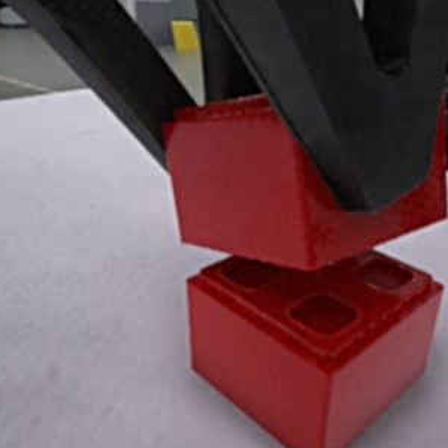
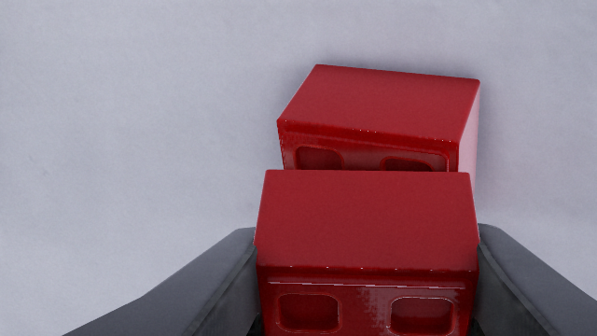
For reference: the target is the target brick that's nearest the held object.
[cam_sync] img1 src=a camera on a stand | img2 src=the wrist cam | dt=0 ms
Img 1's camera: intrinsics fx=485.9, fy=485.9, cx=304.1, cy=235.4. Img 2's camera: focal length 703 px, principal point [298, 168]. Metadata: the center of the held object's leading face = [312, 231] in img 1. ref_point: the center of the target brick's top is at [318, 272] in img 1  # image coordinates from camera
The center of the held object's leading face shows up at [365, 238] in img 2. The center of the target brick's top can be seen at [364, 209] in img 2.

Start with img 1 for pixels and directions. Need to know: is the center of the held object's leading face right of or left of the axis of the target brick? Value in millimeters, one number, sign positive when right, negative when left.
-1.4
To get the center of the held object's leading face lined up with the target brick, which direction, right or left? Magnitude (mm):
Right, 1.4 mm
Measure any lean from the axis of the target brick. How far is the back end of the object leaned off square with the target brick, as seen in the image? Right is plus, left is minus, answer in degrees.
-10°
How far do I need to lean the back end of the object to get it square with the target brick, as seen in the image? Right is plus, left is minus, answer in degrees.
10°
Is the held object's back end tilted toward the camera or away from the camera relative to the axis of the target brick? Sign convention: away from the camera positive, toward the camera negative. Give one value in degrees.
14
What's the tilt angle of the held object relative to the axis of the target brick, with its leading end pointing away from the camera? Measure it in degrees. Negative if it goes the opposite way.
-14
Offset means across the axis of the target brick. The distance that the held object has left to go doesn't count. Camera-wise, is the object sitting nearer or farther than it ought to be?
farther
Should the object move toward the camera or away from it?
toward
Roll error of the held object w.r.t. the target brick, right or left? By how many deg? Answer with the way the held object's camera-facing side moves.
Left, 4 deg
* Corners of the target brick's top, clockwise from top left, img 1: [193, 269], [311, 219], [438, 275], [329, 356]
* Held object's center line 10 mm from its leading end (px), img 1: [306, 169]
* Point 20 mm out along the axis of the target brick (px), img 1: [327, 155]
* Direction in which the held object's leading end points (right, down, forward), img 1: [0.10, 0.97, 0.23]
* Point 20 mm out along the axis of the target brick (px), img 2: [326, 293]
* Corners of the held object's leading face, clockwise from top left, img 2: [264, 168], [470, 171], [451, 299], [278, 294]
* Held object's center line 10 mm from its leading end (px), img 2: [364, 286]
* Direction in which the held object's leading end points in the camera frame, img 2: [0.08, -0.67, 0.74]
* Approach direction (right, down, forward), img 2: [0.36, -0.60, 0.72]
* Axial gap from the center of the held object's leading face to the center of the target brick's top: 6.7 mm
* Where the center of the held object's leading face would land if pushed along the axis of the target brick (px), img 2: [376, 212]
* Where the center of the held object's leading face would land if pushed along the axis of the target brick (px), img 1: [310, 266]
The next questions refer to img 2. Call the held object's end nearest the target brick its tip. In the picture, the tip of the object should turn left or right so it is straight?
right
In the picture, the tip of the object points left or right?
left
